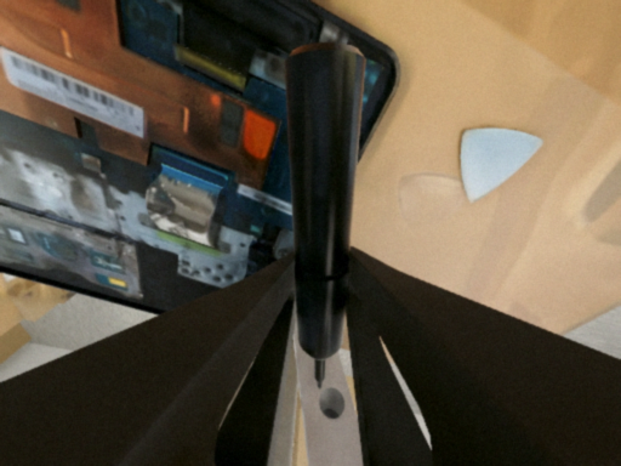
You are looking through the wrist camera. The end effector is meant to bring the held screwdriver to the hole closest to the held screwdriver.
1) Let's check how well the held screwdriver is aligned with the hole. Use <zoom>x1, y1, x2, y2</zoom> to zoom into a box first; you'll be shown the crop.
<zoom>260, 310, 390, 440</zoom>
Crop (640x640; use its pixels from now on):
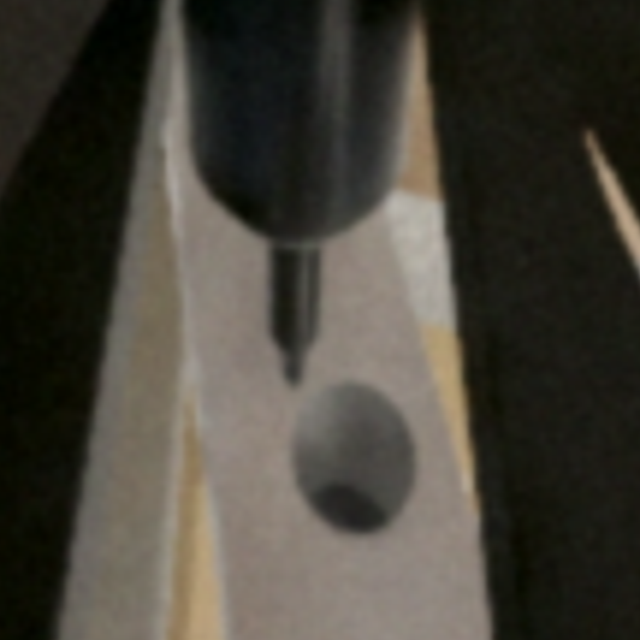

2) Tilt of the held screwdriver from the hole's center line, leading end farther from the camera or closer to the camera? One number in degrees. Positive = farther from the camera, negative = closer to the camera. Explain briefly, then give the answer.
Leading end at [293, 385]
30 mm back along its center line: [296, 191]
If it were straight, that would be at [298, 231]
The difference has a component of 40.9 px farther from the camera
At about 11.67 px/mm, that's 40.9 / 11.67 = 3.5 mm
Its back end leans asin(3.5 / 30) = 7° that way, so its leading end points closer to the camera
=> -7

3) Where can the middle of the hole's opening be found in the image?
[353, 453]

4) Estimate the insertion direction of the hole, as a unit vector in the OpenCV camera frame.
[0.01, 0.84, 0.54]

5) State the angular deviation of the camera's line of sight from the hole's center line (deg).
19°

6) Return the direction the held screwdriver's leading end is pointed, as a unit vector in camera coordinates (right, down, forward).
[0.01, 0.90, 0.44]

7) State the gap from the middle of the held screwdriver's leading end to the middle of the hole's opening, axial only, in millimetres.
16.9 mm

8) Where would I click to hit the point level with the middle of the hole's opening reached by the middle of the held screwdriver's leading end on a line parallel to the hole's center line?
[291, 452]
